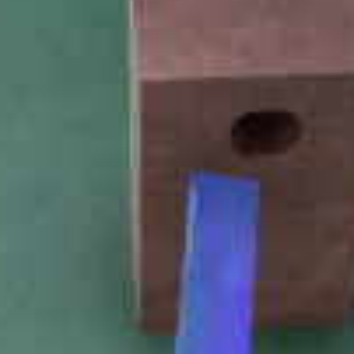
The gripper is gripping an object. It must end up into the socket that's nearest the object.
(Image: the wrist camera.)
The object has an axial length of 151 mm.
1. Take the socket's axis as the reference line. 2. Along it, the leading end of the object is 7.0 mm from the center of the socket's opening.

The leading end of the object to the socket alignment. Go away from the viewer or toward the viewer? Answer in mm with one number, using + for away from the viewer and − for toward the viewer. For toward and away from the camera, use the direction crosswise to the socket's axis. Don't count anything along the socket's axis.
1

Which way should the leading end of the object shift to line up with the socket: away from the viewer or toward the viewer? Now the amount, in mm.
1 mm away

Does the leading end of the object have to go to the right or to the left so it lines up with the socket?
right

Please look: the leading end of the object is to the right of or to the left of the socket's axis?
left

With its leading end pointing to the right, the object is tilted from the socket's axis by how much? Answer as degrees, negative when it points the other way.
8

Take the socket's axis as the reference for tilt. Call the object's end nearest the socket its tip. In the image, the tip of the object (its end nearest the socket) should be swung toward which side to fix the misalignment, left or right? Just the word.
left
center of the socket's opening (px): (265, 133)
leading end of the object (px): (224, 177)
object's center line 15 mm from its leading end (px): (217, 276)
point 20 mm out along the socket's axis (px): (284, 261)
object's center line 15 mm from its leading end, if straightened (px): (236, 276)
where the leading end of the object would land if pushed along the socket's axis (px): (219, 135)
